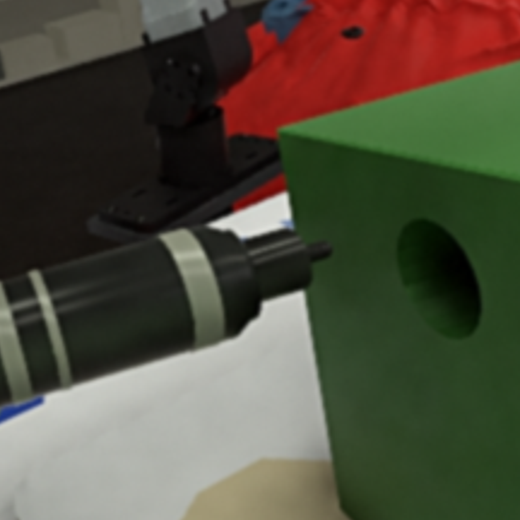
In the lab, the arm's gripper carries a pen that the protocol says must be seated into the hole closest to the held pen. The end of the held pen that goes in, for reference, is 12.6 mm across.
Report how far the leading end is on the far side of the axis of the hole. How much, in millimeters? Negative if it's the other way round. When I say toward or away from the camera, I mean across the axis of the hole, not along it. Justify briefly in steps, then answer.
Leading end at [331, 247], hole at [436, 278]
Gap along the axis ≈ 9.4 mm
Pushed straight in, it lands at [411, 223]
Its miss has a component of 2.5 px to the far side
Scale that way ≈ 5.27 px/mm
Offset = 2.5 / 5.27 = 0.5 mm
Final answer: +0.5

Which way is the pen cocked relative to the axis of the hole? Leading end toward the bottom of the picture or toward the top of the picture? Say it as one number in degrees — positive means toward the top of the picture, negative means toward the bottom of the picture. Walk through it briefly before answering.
Leading end at [331, 247]
30 mm back along its center line: [63, 326]
If it were straight, that would be at [63, 326]
The difference has a component of 0.9 px toward the top of the picture
At about 9.76 px/mm, that's 0.9 / 9.76 = 0.1 mm
Its tail end leans asin(0.1 / 30) = 0° that way
Final answer: 0

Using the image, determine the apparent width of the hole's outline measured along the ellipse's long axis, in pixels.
129

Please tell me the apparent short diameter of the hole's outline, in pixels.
70

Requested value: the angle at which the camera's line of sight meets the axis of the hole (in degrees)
59
